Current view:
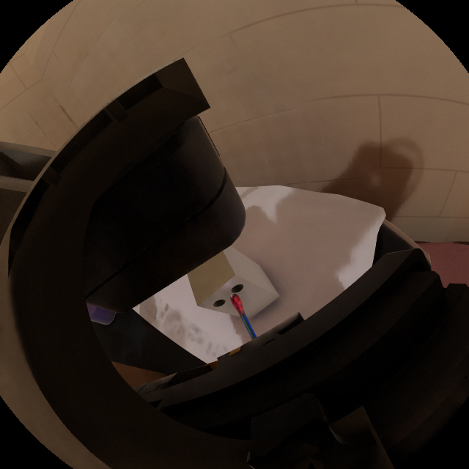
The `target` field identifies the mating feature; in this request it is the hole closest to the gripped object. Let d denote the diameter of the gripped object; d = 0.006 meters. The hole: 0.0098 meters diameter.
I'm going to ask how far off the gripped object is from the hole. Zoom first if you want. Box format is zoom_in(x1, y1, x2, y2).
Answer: zoom_in(190, 250, 290, 350)
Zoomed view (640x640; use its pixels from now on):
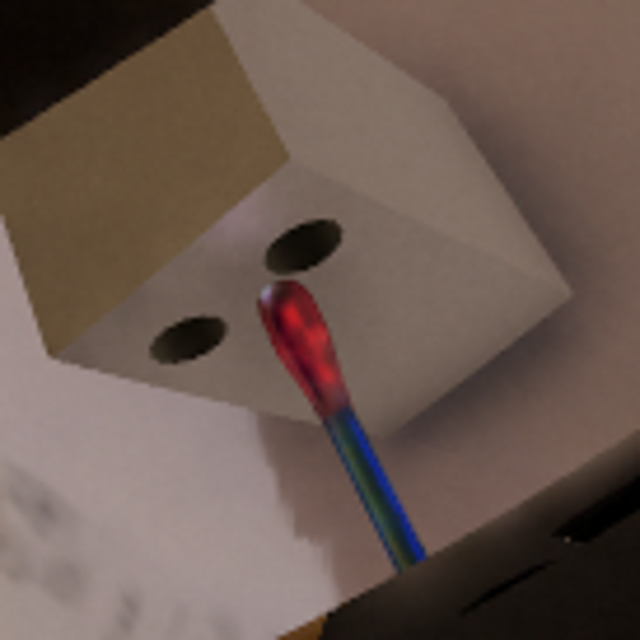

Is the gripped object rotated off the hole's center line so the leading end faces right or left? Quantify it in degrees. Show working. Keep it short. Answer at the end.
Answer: Leading end at [275, 284]
30 mm back along its center line: [389, 518]
If it were straight, that would be at [393, 518]
The difference has a component of 3.5 px left
At about 10.39 px/mm, that's 3.5 / 10.39 = 0.3 mm
Its tail end leans asin(0.3 / 30) = 1° that way, so its leading end points right
Answer: right, 1°

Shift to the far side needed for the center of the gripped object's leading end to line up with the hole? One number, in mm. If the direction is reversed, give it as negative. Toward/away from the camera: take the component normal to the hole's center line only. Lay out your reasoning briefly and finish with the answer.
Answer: Leading end at [275, 284], hole at [303, 247]
Gap along the axis ≈ 4.2 mm
Pushed straight in, it lands at [261, 255]
Its miss has a component of 12.1 px to the near side
Scale that way ≈ 4.61 px/mm
Offset = 12.1 / 4.61 = 2.6 mm
Answer: 2.6

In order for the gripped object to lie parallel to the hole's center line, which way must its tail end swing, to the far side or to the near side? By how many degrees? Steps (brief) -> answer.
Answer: Leading end at [275, 284]
30 mm back along its center line: [389, 518]
If it were straight, that would be at [393, 518]
The difference has a component of 1.9 px to the near side
At about 3.12 px/mm, that's 1.9 / 3.12 = 0.6 mm
Its tail end leans asin(0.6 / 30) = 1° that way, so its leading end points to the far side
Answer: far side, 1°
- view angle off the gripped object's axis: 59°
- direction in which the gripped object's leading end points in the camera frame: [-0.37, -0.58, 0.72]
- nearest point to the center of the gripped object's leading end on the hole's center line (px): [318, 276]
